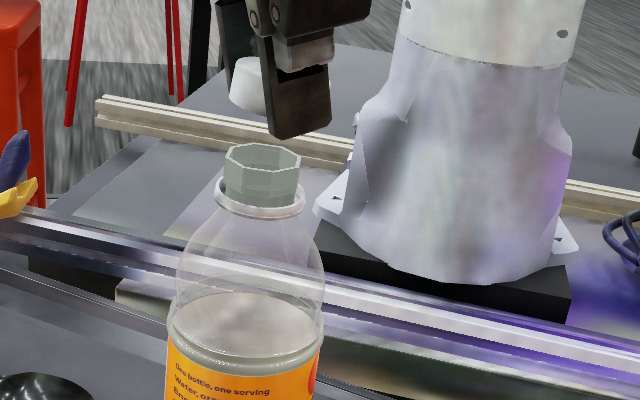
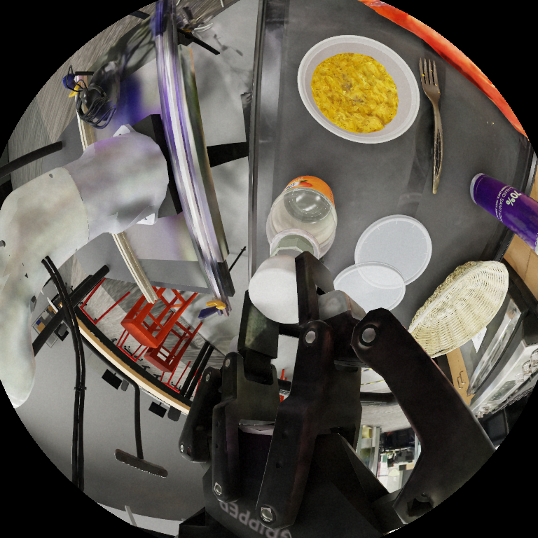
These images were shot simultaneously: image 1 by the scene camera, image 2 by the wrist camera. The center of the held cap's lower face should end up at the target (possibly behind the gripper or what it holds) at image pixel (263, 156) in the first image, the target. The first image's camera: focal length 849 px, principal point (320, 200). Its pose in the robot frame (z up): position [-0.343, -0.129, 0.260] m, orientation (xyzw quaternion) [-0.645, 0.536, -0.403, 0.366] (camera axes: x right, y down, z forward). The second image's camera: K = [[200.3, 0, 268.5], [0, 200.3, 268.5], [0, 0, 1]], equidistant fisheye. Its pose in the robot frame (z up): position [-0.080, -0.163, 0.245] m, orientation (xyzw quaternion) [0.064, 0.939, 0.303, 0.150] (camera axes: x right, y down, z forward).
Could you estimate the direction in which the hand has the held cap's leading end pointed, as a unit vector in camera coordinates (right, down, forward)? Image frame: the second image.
[0.34, -0.50, 0.80]

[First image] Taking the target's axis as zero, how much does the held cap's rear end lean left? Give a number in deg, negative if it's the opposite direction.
-6.4

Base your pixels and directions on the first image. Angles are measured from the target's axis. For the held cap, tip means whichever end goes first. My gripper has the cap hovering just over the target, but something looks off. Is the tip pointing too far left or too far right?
Too far left.

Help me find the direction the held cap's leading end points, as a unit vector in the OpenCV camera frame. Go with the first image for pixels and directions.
[-0.24, 0.91, 0.33]

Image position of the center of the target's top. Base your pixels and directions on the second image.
(291, 265)

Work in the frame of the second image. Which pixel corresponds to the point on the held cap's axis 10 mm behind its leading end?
(282, 294)

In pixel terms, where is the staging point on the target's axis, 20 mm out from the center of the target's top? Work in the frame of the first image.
(269, 105)

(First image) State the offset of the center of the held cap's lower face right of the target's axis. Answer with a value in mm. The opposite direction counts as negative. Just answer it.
+2.6

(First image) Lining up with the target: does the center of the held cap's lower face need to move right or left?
left

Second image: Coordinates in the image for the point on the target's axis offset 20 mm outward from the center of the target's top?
(285, 287)

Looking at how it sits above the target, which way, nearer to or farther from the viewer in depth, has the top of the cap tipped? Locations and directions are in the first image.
Away from the viewer

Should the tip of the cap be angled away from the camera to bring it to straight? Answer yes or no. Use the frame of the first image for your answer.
yes

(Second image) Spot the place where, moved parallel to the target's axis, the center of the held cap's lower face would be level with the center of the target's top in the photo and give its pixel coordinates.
(293, 262)

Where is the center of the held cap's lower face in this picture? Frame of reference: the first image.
(276, 107)

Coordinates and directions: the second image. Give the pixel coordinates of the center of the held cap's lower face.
(287, 283)

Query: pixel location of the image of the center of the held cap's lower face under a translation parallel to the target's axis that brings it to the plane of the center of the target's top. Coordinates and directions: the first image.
(270, 159)
